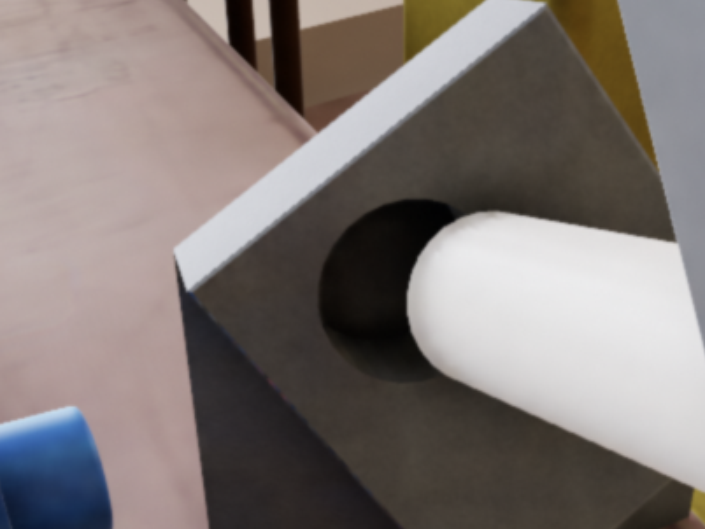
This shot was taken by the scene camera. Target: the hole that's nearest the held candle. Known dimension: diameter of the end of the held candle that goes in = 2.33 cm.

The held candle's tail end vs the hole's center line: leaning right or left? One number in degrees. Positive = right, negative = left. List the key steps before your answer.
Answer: Leading end at (483, 296)
30 mm back along its center line: (602, 334)
If it were straight, that would be at (562, 365)
The difference has a component of 42.5 px right
At about 8.23 px/mm, that's 42.5 / 8.23 = 5.2 mm
Its tail end leans asin(5.2 / 30) = 10° that way, so its leading end points left
Answer: +10

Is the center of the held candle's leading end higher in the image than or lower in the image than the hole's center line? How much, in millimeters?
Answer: higher, 0.2 mm

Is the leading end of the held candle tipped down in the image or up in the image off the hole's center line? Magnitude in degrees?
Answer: down, 6°
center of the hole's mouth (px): (412, 292)
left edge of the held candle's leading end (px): (403, 306)
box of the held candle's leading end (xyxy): [404, 210, 558, 381]
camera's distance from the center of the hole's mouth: 17.5 cm
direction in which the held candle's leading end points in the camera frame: [-0.47, -0.14, 0.87]
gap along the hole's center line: 5.5 mm
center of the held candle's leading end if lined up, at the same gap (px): (423, 303)
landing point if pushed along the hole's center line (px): (471, 286)
